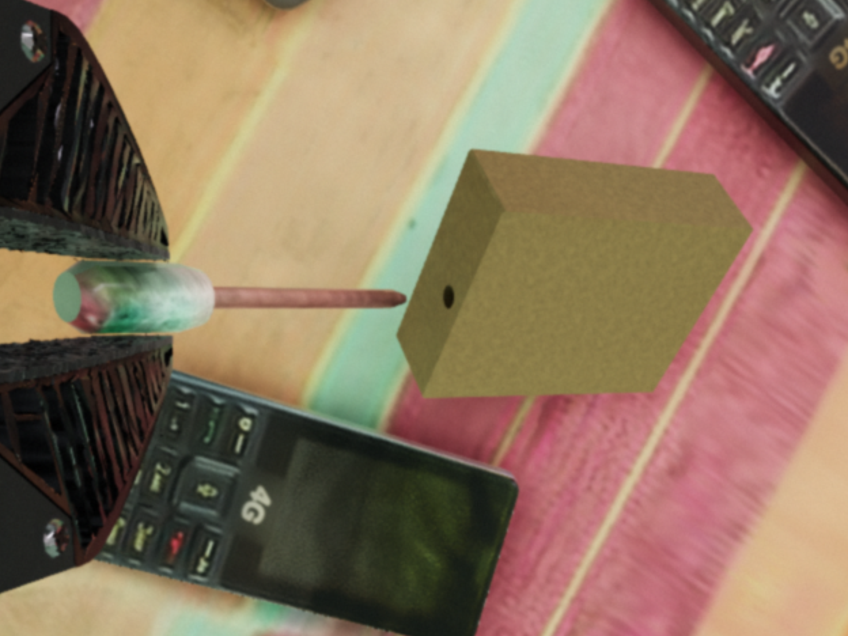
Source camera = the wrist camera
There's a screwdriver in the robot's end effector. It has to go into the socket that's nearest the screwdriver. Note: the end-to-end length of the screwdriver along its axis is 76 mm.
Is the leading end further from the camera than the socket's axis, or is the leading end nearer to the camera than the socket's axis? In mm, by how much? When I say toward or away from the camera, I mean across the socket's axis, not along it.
7.9 mm further

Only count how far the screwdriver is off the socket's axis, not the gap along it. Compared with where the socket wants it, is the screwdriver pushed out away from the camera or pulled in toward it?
Pushed out

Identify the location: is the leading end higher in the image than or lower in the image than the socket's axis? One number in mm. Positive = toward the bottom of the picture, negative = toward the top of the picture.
0.7

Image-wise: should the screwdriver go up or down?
Up

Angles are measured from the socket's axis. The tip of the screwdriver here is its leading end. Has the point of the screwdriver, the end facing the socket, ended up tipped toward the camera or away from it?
Away from it

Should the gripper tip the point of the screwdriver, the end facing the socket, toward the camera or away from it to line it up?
Toward the camera
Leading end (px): [403, 298]
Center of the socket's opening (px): [448, 296]
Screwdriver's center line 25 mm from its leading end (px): [312, 298]
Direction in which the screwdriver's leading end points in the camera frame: [0.58, -0.09, 0.81]
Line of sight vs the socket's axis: 63°
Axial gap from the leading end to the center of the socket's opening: 6.6 mm
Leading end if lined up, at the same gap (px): [419, 295]
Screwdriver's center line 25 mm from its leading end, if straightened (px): [288, 295]
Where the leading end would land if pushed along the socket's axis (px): [431, 299]
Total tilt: 22°
